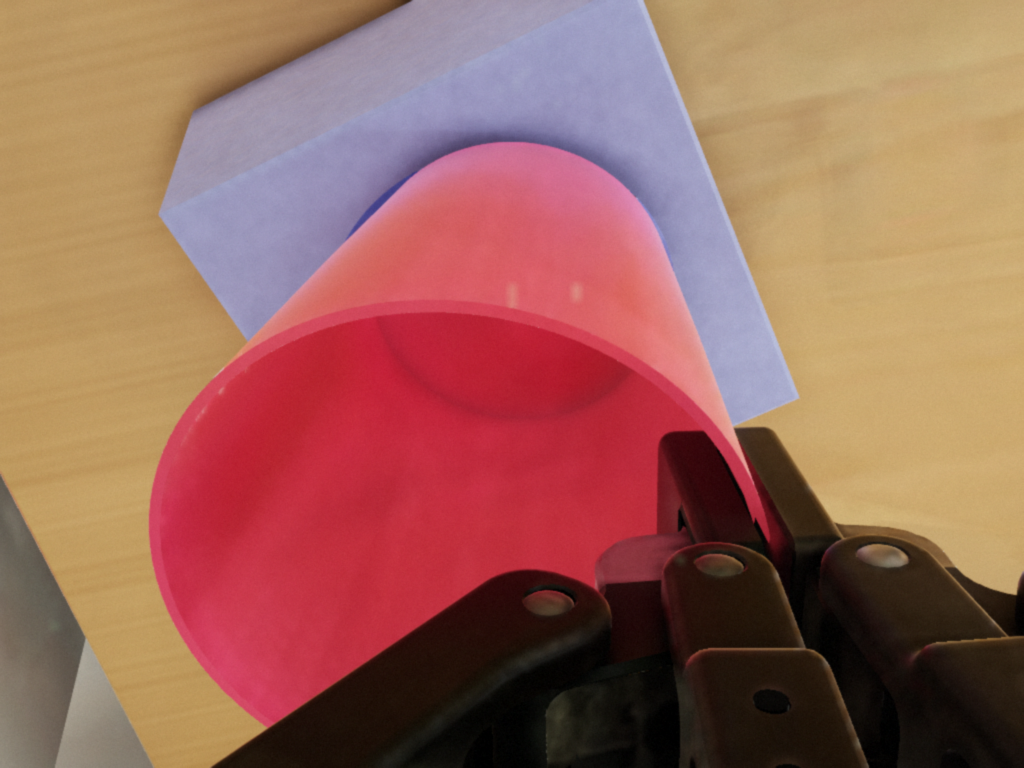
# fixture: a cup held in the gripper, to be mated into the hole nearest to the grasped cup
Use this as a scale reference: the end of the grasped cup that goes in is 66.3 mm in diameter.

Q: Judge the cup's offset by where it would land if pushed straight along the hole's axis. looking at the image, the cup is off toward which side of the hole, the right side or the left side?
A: the right side
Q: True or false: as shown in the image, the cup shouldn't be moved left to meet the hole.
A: False
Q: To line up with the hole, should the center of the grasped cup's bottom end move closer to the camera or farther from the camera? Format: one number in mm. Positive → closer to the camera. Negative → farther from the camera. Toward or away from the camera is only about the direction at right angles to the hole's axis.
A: -8.1
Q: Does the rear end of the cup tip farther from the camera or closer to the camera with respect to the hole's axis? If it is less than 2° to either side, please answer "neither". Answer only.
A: closer
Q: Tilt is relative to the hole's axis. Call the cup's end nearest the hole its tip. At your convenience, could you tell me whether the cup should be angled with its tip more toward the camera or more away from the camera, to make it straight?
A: Toward
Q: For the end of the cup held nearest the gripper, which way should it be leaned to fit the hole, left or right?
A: right
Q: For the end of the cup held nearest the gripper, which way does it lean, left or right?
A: left
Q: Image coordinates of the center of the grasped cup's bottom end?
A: (516,287)
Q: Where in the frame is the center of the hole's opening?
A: (503,312)
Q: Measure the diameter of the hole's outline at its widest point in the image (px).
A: 349 px
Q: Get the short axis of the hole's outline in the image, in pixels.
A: 303 px
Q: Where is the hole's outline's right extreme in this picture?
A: (674,276)
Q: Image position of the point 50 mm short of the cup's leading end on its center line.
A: (485,432)
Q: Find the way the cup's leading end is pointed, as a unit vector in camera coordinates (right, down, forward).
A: [0.09, -0.50, 0.86]
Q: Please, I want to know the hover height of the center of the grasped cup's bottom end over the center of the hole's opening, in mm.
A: 6.1 mm
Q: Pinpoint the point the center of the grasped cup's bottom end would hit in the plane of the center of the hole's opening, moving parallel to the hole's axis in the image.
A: (512,272)
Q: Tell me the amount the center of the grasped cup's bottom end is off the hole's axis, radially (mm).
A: 8.7 mm
